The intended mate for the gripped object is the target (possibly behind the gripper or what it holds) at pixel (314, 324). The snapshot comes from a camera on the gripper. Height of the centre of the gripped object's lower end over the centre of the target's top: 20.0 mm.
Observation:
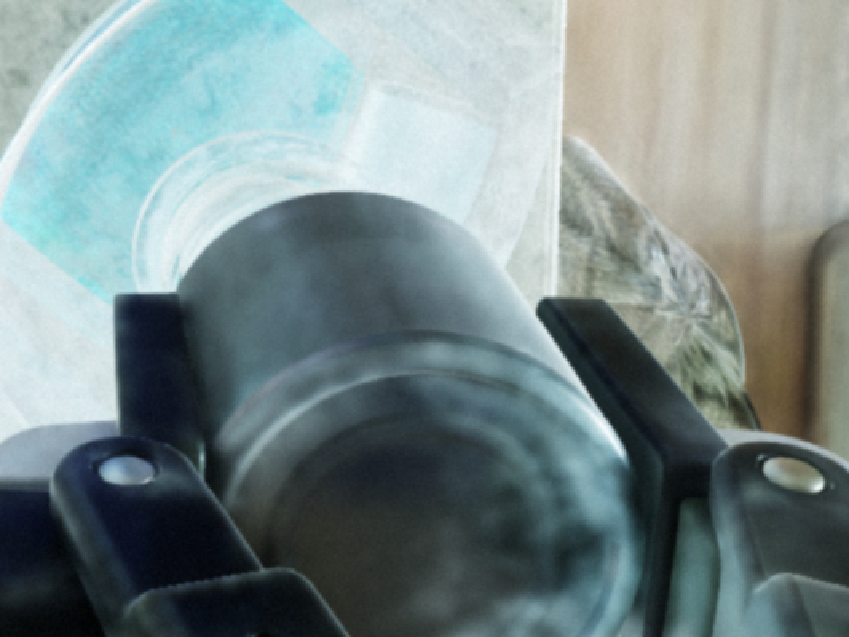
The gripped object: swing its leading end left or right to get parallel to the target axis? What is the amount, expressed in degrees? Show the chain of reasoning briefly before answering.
Leading end at (343, 362)
30 mm back along its center line: (394, 488)
If it were straight, that would be at (401, 442)
The difference has a component of 5.0 px left
At about 10.45 px/mm, that's 5.0 / 10.45 = 0.5 mm
Its back end leans asin(0.5 / 30) = 1° that way, so its leading end points right
=> 1° left
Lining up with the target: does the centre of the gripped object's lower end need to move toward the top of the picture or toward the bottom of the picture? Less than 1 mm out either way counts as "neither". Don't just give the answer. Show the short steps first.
Leading end at (343, 362), target at (314, 324)
Gap along the axis ≈ 20.0 mm
Pushed straight on, it lands at (314, 322)
Its miss has a component of 2.0 px toward the top of the picture
Scale that way ≈ 7.71 px/mm
Offset = 2.0 / 7.71 = 0.3 mm
=> neither
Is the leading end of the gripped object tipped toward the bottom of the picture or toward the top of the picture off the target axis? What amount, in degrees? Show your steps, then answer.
Leading end at (343, 362)
30 mm back along its center line: (394, 488)
If it were straight, that would be at (401, 442)
The difference has a component of 47.5 px toward the bottom of the picture
At about 10.32 px/mm, that's 47.5 / 10.32 = 4.6 mm
Its back end leans asin(4.6 / 30) = 9° that way, so its leading end points toward the top of the picture
=> 9° up
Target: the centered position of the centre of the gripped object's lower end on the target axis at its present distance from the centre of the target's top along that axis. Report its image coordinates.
(342, 364)
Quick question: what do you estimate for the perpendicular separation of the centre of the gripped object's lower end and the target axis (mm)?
0.3
